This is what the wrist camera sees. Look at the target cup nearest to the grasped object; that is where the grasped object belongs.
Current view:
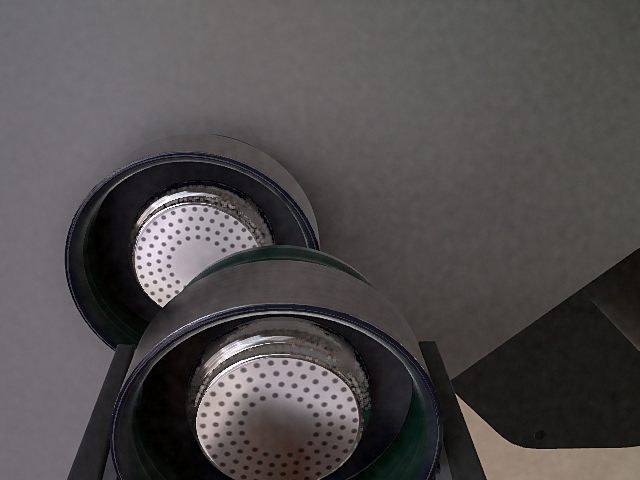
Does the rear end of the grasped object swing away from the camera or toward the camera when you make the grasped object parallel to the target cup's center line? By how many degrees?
0.6 degrees away
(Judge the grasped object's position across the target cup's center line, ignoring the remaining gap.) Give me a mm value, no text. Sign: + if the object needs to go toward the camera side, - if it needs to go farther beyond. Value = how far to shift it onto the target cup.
11.7
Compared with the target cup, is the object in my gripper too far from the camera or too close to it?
It's too far from the camera.
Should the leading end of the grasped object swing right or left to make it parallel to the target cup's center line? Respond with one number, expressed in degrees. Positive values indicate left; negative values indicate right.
-0.4
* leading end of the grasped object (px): (280, 347)
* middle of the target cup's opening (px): (195, 275)
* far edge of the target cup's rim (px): (184, 374)
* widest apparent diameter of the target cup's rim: 246 px
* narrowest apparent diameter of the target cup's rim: 214 px
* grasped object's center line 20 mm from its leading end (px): (279, 396)
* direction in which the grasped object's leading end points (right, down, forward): [-0.06, -0.40, 0.92]
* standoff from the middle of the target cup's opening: 11.3 mm
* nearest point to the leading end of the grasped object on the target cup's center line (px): (189, 296)
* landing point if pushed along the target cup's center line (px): (280, 324)
